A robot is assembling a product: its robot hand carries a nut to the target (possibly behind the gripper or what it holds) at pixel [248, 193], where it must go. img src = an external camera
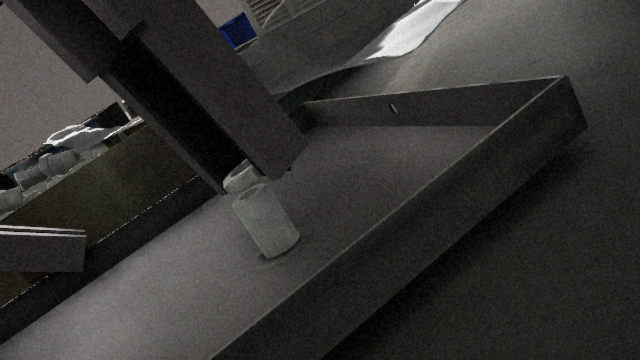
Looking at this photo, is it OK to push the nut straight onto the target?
No. Swing the nut's top 7° right and 3° closer to the camera, pivoting on its bottom. Shift the nut 4.4 mm left and 1.8 mm closer to the camera. Then push it straight on.
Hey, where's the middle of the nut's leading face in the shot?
[256, 173]
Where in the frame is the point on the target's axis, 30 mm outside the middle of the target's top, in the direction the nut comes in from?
[185, 95]
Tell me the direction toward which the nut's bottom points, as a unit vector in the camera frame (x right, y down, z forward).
[0.60, 0.76, 0.26]
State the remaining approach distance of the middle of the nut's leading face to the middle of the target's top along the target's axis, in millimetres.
3.1 mm
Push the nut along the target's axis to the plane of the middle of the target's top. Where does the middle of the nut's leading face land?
[262, 183]
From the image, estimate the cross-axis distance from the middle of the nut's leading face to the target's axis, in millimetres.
4.8 mm
